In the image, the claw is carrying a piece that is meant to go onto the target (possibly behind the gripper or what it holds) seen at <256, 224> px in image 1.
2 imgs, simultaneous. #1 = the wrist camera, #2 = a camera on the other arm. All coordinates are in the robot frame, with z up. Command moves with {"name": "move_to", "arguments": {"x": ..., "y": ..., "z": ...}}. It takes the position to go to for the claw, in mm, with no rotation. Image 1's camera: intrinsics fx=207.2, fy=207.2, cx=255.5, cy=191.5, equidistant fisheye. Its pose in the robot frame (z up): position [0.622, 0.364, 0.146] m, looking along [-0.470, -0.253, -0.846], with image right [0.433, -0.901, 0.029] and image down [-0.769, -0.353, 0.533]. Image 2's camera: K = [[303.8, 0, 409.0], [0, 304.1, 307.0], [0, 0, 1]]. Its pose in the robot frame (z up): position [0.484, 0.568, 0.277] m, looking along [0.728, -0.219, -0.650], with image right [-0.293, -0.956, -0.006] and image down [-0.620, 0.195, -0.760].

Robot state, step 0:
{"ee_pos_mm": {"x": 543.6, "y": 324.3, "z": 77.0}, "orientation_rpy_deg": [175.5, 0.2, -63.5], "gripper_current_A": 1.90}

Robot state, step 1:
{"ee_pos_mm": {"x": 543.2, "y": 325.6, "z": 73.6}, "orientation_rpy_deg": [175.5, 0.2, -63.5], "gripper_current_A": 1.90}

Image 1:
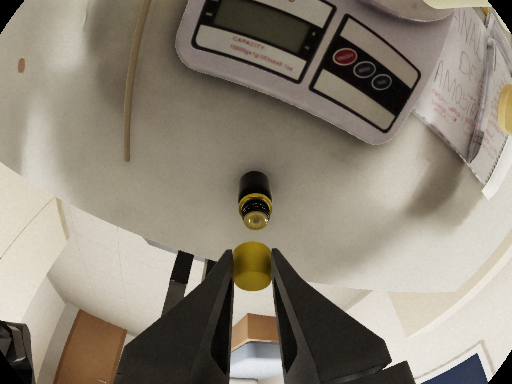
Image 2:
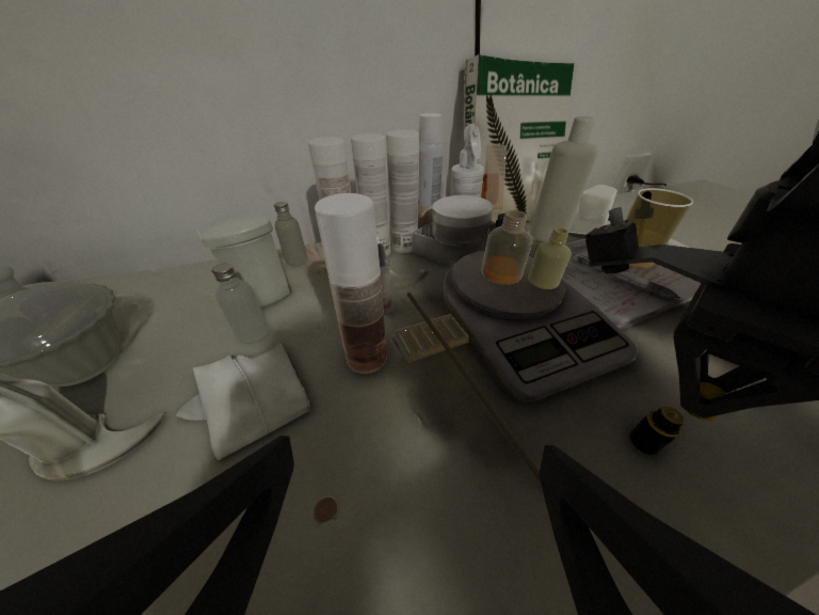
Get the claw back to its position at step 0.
{"name": "move_to", "arguments": {"x": 543.6, "y": 324.3, "z": 77.0}}
